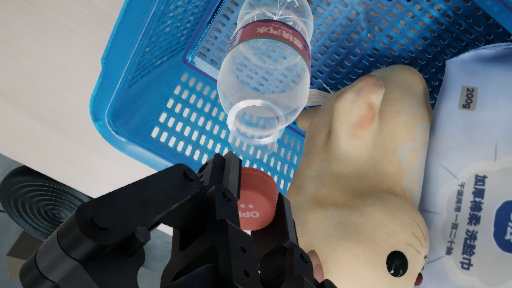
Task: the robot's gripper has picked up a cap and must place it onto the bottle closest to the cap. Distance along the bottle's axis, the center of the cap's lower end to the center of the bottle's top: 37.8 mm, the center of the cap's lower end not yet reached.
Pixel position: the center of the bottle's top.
(255, 123)
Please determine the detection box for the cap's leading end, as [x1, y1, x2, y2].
[221, 166, 278, 210]
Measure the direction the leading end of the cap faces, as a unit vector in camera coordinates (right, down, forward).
[0.14, -0.58, 0.80]
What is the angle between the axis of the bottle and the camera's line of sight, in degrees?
39
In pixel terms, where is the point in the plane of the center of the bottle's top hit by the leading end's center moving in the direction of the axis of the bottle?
(258, 140)
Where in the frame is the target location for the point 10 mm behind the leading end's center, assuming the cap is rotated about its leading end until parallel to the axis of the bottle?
(246, 205)
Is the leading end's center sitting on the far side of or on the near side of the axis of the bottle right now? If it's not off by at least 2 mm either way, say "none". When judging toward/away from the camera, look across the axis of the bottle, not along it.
far side
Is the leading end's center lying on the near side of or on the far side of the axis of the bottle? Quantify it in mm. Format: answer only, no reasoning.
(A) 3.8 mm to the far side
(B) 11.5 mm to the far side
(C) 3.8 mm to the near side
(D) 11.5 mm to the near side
B
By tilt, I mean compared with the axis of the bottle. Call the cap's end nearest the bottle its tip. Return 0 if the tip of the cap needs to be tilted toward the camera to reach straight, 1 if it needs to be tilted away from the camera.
0
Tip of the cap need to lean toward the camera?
Yes
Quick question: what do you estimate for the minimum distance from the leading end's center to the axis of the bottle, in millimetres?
11.9
